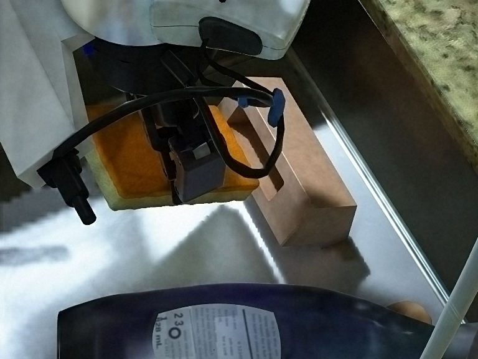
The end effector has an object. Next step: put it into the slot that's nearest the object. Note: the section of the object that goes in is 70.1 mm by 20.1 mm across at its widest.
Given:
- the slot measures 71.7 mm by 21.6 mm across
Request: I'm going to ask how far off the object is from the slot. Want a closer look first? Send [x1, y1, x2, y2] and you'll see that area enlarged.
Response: [20, 0, 310, 290]
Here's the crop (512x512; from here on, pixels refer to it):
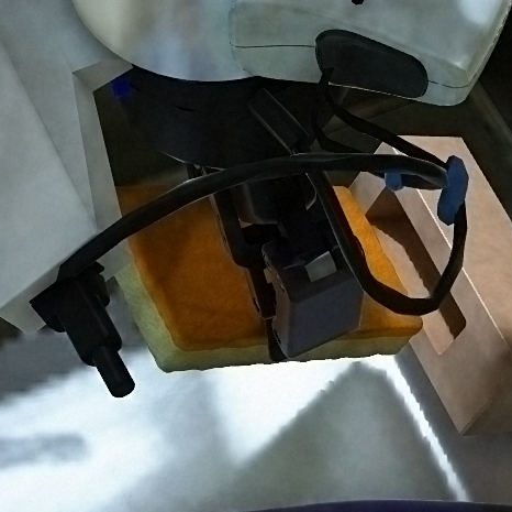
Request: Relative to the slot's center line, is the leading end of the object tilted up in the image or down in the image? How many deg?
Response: 0°
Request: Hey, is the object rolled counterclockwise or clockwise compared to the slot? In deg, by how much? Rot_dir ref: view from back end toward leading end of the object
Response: 2° clockwise
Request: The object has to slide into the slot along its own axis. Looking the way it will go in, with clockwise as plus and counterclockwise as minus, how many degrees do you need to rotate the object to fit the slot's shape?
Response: -2°
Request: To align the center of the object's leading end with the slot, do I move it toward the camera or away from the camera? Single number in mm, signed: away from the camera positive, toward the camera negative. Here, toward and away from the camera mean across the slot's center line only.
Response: 3
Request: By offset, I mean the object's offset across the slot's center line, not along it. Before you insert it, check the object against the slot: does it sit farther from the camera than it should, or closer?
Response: Closer
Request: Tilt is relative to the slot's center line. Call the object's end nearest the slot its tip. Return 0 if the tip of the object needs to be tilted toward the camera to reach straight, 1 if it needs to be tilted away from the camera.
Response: 0
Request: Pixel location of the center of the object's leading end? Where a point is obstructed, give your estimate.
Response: (376,269)
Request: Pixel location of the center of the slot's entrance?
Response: (413,268)
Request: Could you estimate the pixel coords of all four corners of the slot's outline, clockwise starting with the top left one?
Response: (388,182), (468,323), (439,357), (361,217)
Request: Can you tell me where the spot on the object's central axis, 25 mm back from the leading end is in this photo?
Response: (327,270)
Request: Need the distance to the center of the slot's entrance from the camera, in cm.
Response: 81.3 cm
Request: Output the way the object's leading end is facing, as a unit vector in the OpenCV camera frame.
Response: [0.73, -0.04, 0.68]
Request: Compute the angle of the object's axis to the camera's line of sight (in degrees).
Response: 47
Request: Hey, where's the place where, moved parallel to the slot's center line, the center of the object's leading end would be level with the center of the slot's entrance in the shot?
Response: (419,267)
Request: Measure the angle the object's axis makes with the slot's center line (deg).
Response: 2
